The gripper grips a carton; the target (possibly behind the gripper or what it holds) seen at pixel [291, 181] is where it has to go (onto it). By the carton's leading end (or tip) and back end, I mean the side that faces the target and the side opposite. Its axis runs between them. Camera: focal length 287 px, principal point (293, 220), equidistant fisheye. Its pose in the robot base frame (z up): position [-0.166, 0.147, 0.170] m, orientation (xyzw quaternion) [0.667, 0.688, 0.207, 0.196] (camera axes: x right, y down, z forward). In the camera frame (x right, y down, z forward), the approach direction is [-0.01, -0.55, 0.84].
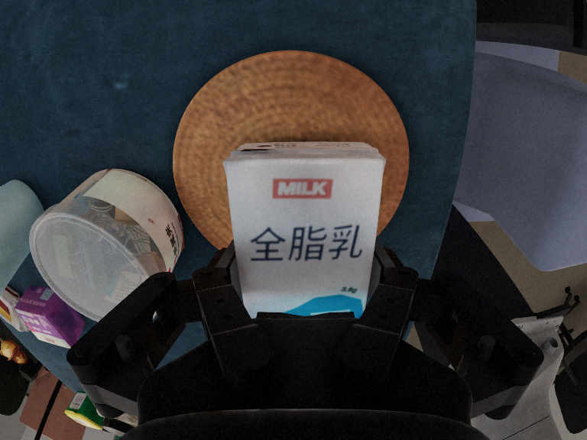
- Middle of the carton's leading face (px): (304, 232)
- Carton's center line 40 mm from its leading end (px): (304, 273)
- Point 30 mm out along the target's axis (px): (290, 205)
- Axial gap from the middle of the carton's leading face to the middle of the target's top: 24.7 mm
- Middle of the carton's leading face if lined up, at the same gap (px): (290, 200)
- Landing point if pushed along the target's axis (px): (303, 210)
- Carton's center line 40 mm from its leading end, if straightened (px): (307, 281)
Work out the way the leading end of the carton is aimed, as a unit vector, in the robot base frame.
[0.12, 0.04, -0.99]
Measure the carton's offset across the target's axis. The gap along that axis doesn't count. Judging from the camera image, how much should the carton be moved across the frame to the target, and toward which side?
7.1 mm toward the left
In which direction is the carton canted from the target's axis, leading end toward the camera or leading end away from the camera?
Away
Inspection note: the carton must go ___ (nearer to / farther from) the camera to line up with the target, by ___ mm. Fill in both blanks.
Nearer to, 21.7 mm
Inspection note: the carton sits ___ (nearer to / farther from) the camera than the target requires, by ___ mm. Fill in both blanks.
Farther from, 21.7 mm
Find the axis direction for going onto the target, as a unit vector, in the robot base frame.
[0.00, 0.00, -1.00]
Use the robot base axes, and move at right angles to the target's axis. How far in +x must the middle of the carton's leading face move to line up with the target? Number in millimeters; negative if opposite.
-21.1
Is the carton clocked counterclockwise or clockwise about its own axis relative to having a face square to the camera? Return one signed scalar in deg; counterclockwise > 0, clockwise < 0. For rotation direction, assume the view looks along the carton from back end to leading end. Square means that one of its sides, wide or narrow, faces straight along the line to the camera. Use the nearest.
-0.4
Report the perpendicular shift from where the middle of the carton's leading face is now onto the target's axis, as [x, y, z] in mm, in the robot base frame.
[-21.1, -8.6, 0.0]
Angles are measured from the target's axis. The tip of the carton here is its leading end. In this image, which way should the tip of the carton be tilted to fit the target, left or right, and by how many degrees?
Left, 1.8 degrees
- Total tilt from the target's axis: 7.5 degrees
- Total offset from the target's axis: 22.8 mm
